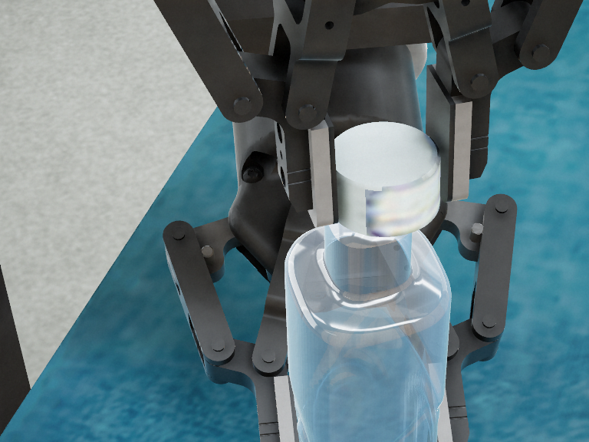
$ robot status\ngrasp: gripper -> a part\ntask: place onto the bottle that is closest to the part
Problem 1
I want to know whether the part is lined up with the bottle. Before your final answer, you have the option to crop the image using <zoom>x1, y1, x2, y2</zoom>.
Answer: <zoom>280, 120, 490, 330</zoom>
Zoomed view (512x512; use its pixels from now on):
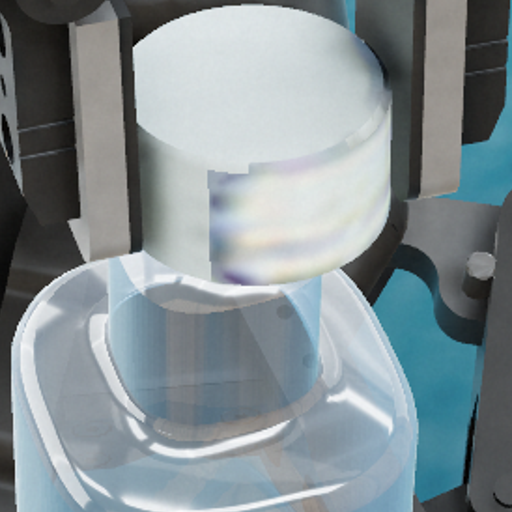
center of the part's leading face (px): (253,199)
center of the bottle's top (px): (214,231)
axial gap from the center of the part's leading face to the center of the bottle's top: 2.3 mm
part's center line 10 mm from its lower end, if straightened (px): (254,141)
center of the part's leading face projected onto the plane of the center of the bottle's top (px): (253,212)
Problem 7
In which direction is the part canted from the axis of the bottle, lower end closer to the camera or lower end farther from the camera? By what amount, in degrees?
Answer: 7° closer
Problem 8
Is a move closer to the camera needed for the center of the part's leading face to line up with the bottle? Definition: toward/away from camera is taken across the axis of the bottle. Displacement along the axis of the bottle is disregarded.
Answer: yes
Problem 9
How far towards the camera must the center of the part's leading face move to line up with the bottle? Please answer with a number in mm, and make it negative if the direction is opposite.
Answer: +3.4
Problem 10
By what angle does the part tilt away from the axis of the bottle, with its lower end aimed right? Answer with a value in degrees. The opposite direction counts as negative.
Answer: +2
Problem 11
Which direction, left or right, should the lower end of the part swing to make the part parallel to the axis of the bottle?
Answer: left
